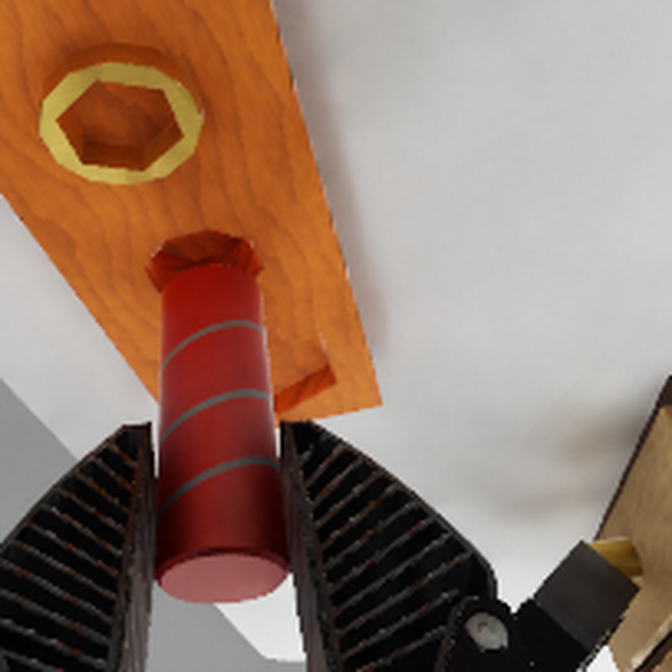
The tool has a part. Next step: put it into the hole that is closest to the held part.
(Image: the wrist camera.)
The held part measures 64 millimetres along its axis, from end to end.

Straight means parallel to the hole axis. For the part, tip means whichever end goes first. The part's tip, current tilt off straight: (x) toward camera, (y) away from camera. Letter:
y
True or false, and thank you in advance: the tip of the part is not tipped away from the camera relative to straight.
False
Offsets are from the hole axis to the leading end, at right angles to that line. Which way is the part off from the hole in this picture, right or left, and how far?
Right, 1 mm
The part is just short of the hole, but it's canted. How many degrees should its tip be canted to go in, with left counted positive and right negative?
+2.0°
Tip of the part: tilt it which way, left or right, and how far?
2.0° to the left
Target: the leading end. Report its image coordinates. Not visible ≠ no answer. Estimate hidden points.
(211, 295)
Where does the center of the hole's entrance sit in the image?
(203, 269)
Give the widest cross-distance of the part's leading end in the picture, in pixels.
99 px
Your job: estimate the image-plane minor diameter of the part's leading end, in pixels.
64 px
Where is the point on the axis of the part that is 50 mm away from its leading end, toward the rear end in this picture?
(219, 501)
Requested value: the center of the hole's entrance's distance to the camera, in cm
18.2 cm
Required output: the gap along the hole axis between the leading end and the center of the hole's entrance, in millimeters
6 mm
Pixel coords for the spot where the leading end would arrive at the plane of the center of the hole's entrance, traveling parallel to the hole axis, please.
(209, 276)
